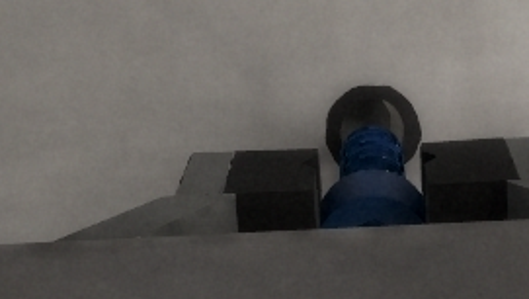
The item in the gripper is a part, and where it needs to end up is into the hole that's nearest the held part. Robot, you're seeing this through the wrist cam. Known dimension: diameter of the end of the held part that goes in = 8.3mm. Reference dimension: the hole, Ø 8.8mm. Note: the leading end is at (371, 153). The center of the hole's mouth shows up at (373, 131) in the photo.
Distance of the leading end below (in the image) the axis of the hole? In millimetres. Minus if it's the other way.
2.5
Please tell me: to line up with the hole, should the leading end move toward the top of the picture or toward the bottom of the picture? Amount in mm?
Up, 2.5 mm
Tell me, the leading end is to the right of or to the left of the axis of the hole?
Left
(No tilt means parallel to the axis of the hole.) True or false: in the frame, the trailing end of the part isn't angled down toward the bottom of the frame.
False
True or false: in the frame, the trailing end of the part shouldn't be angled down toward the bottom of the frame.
True
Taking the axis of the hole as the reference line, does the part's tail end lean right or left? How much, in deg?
Left, 10 degrees
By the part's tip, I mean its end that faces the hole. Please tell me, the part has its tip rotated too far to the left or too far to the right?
Too far to the right.
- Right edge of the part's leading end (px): (403, 154)
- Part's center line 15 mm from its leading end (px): (371, 199)
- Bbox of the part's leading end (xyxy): [339, 123, 402, 183]
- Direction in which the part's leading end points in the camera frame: [0.00, -0.34, 0.94]
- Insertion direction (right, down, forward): [-0.17, -0.12, 0.98]
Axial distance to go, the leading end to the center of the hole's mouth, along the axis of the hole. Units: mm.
Unclear when looking along the axis: roughly 0 to 12 mm. A look from the side would settle it.
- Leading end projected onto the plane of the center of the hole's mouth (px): (366, 150)
